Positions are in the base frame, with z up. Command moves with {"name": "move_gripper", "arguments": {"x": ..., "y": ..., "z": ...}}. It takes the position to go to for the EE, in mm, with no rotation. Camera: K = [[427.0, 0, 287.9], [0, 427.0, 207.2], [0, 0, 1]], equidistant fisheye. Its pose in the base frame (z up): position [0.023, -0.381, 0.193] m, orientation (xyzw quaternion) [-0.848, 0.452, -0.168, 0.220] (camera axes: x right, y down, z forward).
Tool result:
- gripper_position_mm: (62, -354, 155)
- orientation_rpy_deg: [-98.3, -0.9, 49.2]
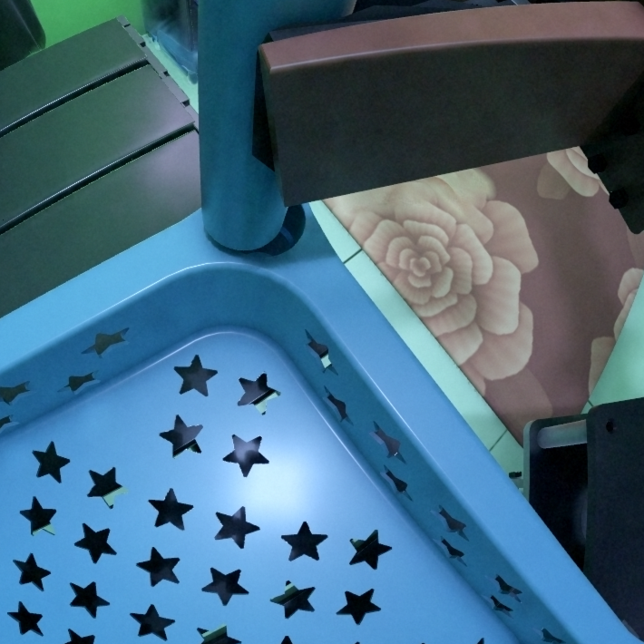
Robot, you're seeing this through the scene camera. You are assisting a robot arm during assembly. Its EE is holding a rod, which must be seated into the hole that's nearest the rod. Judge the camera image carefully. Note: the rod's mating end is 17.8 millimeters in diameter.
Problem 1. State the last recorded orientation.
[-98.3, -0.9, 49.2]
